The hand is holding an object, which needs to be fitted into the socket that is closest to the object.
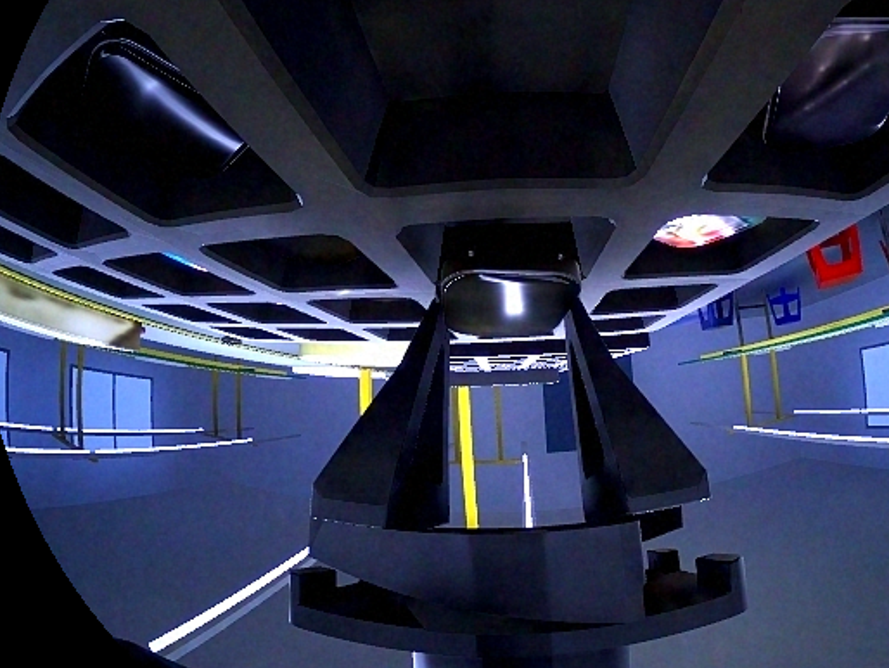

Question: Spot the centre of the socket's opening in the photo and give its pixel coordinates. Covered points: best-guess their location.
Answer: (507, 259)

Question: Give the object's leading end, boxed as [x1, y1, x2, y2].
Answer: [449, 240, 577, 306]

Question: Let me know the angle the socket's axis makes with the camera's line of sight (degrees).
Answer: 71.2 deg

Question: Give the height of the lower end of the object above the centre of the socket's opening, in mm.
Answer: 6.6 mm

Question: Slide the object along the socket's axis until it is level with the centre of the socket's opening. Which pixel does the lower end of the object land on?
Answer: (505, 260)

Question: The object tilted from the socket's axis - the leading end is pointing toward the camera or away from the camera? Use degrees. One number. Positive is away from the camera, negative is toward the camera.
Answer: 11.4

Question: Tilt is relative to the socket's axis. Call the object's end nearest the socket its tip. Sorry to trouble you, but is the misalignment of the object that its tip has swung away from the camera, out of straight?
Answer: Yes

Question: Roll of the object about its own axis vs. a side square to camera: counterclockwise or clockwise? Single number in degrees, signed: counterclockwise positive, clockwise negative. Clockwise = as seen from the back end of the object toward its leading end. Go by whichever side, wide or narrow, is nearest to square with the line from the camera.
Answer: -7.6
